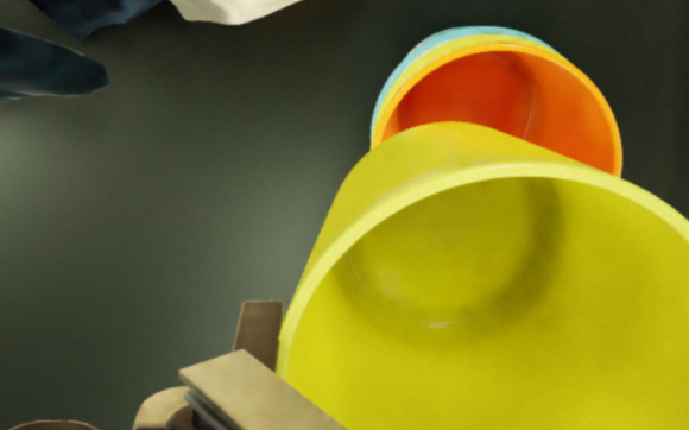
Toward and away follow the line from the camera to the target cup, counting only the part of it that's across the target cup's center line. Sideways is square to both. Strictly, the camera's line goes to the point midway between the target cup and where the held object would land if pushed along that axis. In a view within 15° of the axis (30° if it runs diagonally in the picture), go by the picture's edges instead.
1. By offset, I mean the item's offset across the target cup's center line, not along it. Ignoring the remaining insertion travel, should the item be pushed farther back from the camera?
Yes.
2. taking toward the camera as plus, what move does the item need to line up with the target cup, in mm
-8.4 mm
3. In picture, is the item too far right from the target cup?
No
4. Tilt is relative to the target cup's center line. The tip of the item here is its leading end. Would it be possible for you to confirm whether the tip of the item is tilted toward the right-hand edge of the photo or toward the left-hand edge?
It is tilted toward the left-hand edge.
